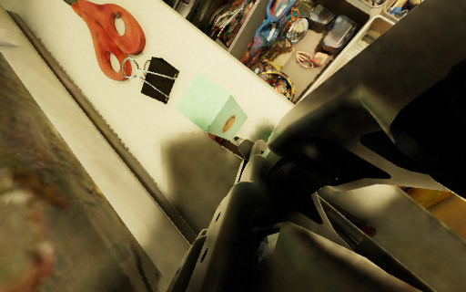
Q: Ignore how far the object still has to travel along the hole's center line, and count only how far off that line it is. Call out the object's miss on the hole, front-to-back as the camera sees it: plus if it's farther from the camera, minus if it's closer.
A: -5 mm
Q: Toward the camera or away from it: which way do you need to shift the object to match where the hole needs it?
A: Away
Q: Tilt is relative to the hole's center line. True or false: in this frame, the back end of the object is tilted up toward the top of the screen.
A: False
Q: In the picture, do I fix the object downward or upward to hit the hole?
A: Fix it upward in the picture.
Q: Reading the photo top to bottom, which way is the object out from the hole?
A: Toward the bottom
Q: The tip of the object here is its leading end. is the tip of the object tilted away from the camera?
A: yes
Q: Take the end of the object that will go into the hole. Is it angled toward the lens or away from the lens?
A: Away from the lens
